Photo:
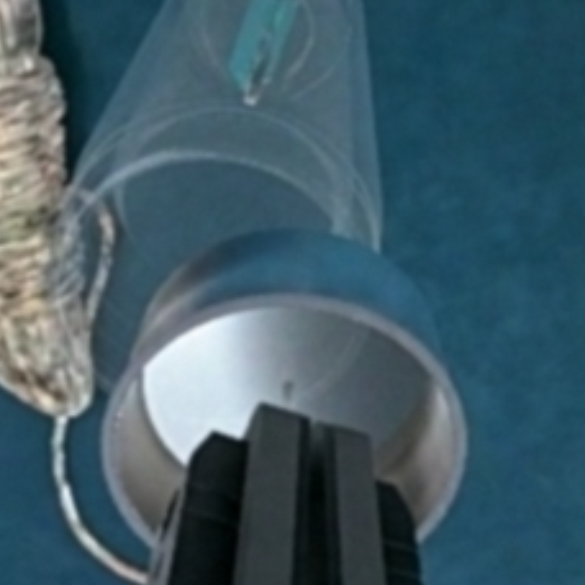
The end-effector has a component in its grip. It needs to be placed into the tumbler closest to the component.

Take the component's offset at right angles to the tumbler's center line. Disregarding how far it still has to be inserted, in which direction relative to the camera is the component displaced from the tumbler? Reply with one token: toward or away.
toward

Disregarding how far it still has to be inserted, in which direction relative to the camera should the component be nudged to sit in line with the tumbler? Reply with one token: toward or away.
away

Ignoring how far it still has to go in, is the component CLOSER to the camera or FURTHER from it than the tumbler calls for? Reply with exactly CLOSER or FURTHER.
CLOSER

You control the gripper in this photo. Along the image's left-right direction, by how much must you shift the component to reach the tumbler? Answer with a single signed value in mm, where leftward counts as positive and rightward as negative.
+14.6 mm
